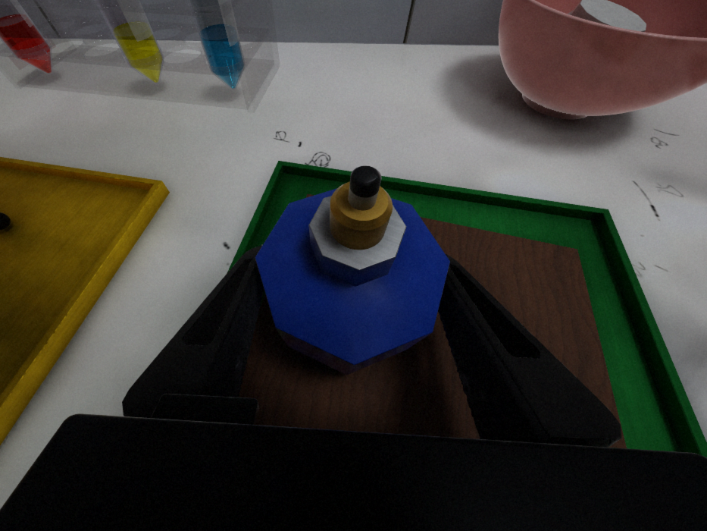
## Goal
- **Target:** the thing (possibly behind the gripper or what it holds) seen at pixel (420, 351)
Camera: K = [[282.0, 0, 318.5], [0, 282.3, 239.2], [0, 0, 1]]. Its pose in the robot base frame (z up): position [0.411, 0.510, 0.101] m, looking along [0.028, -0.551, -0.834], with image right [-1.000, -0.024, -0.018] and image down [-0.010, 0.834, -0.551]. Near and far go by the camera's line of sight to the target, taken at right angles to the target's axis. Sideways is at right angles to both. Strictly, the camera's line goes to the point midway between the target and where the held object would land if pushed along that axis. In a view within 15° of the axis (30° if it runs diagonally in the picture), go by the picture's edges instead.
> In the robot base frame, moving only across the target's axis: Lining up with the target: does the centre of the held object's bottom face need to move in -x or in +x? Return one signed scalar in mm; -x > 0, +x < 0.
+32.2

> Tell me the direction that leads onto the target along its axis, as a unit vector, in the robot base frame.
[0.00, 0.00, -1.00]

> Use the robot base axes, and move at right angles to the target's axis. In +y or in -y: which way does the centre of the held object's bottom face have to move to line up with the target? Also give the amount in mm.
+y, 23.7 mm

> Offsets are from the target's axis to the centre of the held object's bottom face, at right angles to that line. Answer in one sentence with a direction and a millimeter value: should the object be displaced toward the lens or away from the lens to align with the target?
It should be displaced 3.0 mm toward the lens.

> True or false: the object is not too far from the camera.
False

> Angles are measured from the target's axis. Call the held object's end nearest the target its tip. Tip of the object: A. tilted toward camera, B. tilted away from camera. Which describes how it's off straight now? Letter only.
B

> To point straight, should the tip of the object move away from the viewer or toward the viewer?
toward

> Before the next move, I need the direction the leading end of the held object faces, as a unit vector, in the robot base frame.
[0.00, -0.06, -1.00]

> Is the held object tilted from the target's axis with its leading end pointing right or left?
Left

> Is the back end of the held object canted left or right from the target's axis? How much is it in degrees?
Right, 2°

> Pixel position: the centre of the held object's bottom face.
(345, 291)

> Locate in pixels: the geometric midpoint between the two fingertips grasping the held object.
(346, 259)

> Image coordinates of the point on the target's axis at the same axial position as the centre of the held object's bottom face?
(425, 347)

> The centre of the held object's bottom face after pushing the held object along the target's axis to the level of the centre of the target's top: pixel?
(344, 298)

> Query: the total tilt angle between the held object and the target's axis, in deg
3°
